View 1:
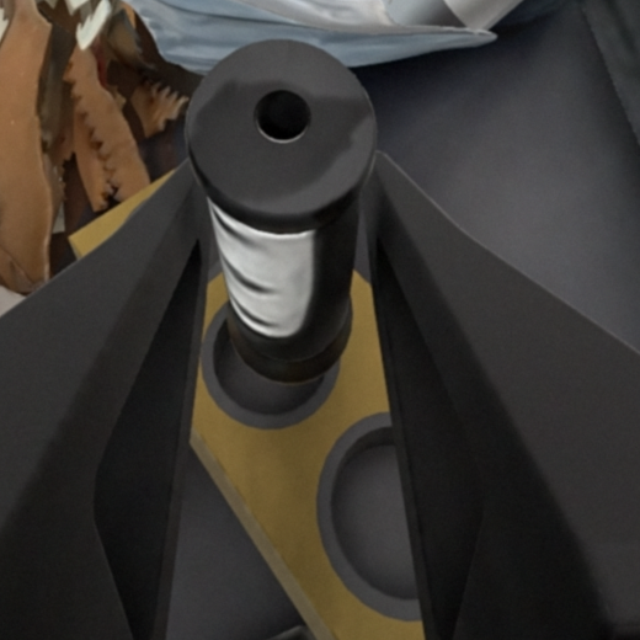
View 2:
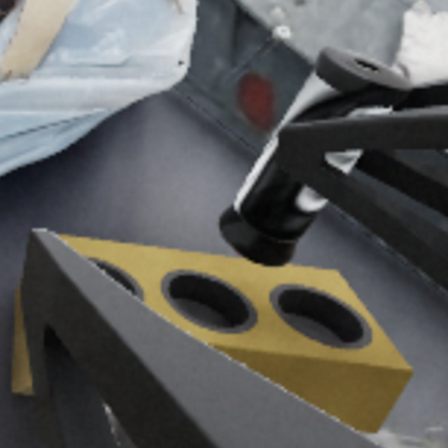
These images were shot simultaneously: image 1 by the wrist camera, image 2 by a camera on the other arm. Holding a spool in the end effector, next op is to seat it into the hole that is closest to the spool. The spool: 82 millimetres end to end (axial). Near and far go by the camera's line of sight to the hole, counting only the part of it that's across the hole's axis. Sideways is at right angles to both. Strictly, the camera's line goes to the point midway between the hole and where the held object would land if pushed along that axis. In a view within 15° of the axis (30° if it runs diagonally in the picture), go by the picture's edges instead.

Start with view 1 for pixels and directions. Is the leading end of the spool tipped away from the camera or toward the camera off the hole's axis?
Away

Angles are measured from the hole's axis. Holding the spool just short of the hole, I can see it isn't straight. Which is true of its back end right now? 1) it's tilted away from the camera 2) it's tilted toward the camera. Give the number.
2

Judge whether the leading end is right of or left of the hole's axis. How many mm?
Right, 5.1 mm

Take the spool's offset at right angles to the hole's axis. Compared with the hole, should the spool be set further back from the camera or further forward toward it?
Further back
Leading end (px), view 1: (290, 316)
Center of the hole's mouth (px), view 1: (271, 348)
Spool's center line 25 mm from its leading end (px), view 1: (288, 276)
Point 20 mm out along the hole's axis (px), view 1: (268, 313)
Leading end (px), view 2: (252, 242)
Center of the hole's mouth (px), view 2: (207, 299)
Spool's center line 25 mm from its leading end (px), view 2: (283, 194)
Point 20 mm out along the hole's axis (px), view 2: (222, 261)
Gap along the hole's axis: 31.0 mm
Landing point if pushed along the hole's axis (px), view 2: (227, 302)
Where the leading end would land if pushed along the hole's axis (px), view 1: (291, 372)
